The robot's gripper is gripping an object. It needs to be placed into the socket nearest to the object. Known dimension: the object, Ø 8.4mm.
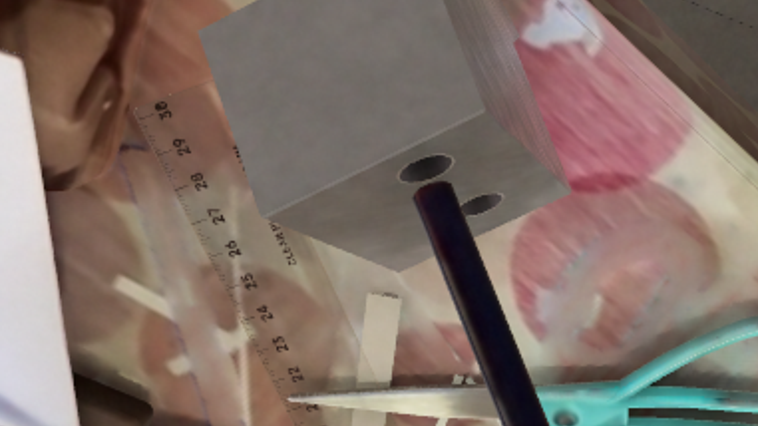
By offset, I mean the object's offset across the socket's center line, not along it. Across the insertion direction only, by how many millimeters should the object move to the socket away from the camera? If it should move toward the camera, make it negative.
+3.1 mm
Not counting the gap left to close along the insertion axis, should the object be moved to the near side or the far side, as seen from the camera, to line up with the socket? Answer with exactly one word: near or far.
far
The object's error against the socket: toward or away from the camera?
Toward
